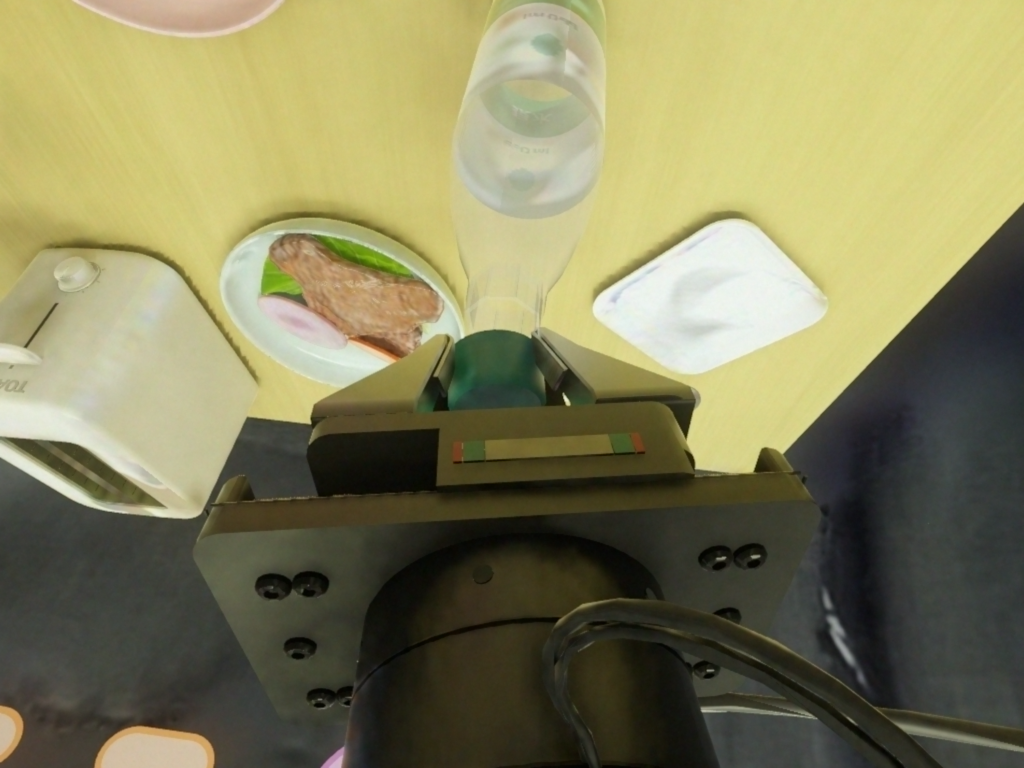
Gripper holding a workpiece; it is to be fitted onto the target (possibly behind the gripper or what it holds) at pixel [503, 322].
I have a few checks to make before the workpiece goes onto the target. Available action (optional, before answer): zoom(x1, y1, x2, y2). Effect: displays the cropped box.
zoom(380, 230, 580, 430)
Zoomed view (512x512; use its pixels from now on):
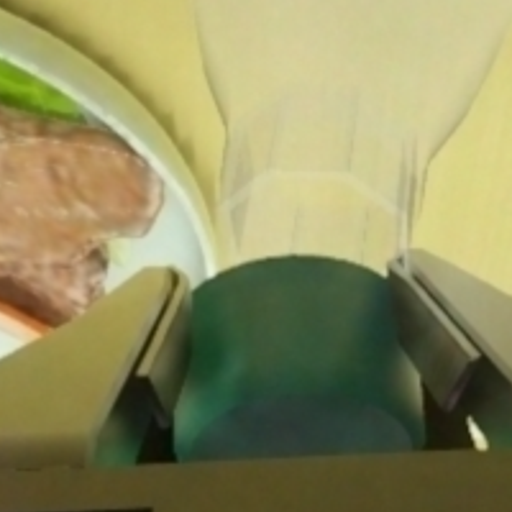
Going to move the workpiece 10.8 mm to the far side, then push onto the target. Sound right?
No. That move goes the wrong way. Tilt the workpiece's tail end 9° left and 2° to the far side, pivoting on its leading end. Move the workpiece 10.8 mm to the near side. Then push it straight on.
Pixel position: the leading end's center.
x=295, y=337
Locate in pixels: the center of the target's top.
x=315, y=237
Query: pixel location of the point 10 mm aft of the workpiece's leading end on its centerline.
x=298, y=400
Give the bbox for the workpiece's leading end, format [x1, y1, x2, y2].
[170, 254, 419, 408]
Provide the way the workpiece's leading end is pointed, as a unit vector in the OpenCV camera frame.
[-0.05, -0.81, 0.59]
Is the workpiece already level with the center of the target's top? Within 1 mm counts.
no
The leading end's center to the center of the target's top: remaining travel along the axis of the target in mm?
7.8 mm
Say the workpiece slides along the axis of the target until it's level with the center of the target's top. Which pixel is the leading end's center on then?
x=302, y=290
